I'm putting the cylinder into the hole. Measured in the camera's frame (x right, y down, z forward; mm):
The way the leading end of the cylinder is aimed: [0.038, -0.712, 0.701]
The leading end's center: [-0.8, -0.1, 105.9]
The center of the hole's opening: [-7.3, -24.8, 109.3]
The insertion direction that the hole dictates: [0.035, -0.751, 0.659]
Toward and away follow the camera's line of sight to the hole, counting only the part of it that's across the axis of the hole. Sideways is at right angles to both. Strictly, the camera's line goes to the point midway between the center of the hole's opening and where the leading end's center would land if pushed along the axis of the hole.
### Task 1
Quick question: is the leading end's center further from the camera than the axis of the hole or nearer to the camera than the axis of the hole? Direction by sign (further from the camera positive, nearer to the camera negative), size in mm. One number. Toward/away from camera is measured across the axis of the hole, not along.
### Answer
+13.0
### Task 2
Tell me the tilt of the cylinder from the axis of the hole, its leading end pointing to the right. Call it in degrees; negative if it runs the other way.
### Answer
+0.5
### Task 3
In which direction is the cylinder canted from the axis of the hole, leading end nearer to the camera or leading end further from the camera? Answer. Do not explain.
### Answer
Further
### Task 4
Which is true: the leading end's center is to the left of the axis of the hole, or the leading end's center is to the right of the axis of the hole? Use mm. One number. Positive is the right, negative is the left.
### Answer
+8.5
